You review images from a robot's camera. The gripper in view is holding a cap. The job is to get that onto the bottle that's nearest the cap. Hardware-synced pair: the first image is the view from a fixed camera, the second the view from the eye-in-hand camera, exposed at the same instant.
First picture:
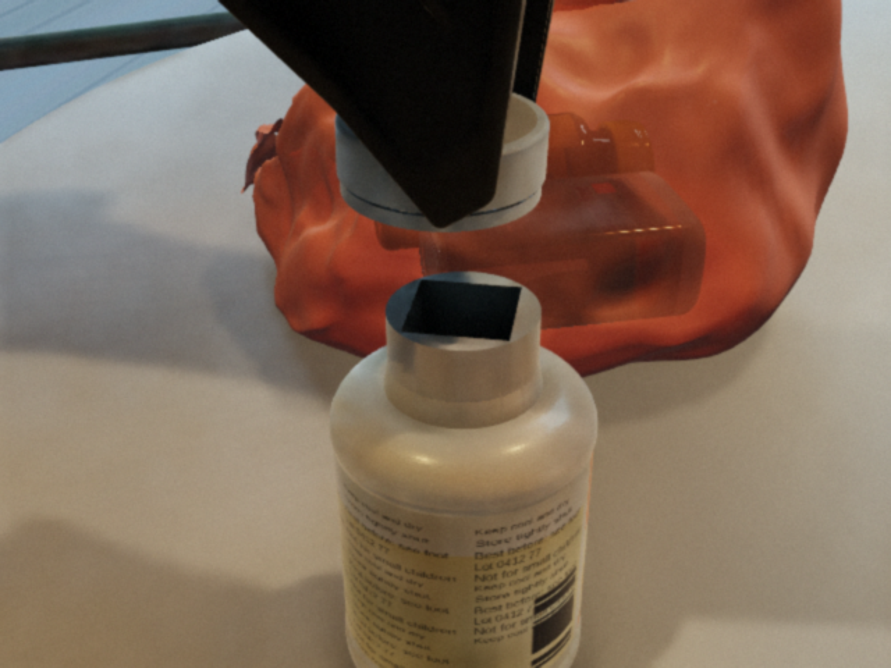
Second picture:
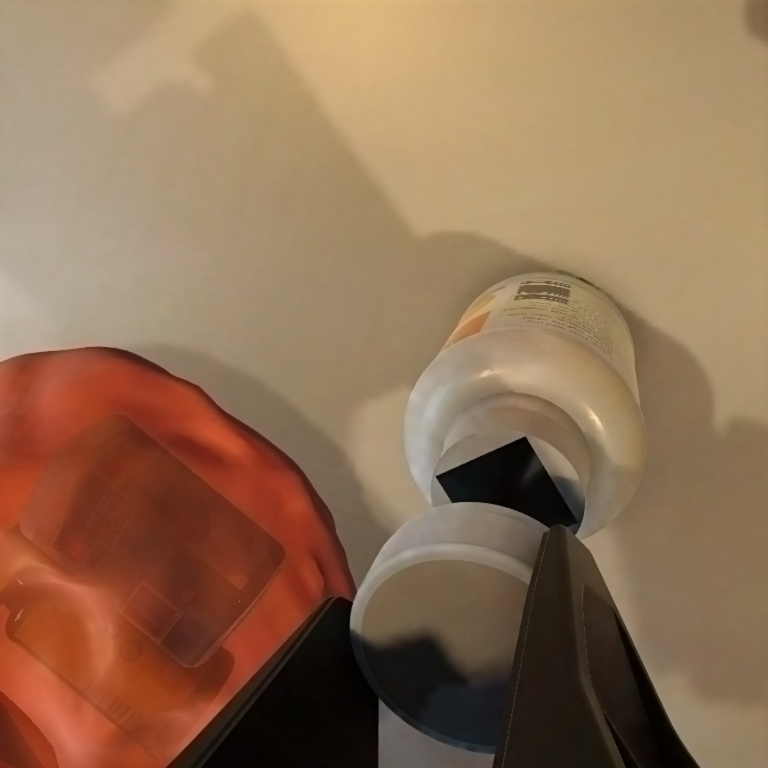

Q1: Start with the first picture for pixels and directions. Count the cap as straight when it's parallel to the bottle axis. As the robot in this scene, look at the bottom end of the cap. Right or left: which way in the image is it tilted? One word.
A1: left
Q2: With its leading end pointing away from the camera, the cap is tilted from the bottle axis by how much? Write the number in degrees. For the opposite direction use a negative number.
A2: 0
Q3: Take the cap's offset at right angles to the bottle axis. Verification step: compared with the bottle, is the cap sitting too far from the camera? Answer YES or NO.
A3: YES
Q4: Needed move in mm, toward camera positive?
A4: 4.5 mm
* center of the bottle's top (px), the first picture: (463, 308)
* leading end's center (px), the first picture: (440, 187)
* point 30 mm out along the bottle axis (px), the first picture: (463, 167)
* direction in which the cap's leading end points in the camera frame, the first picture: [-0.02, 0.85, 0.53]
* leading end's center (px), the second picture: (483, 599)
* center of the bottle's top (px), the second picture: (505, 499)
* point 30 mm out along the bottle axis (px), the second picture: (482, 592)
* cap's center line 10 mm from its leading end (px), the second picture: (472, 637)
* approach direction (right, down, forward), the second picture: [0.29, -0.35, 0.89]
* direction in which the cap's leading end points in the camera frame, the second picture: [0.30, -0.33, 0.89]
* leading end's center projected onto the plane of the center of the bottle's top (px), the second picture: (501, 525)
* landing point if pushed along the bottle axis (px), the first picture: (442, 297)
